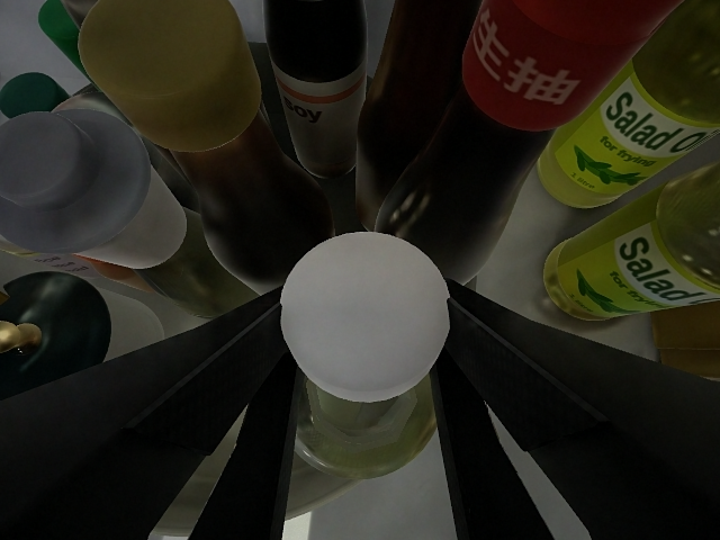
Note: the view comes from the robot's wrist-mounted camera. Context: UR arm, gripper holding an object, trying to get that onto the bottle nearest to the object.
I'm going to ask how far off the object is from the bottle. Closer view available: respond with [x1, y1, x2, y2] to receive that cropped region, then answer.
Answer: [180, 150, 560, 530]
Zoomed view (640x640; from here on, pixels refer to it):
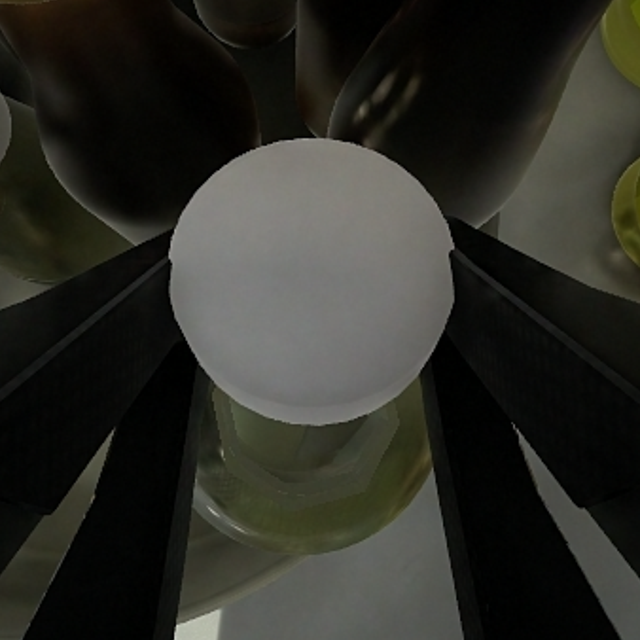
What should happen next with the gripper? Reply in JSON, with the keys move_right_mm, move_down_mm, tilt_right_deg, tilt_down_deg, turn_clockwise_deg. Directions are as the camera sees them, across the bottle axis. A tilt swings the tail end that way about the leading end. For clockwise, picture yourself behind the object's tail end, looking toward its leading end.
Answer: {"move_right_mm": -0.6, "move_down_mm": 14.3, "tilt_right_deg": 2, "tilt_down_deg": 16, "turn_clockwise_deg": 0}
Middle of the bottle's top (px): (305, 408)
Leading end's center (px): (312, 293)
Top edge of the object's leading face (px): (311, 185)
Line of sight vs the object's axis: 22.8°
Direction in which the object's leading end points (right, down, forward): [0.02, 0.52, 0.85]
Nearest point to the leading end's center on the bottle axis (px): (307, 417)
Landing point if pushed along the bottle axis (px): (309, 303)
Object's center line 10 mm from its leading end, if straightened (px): (315, 283)
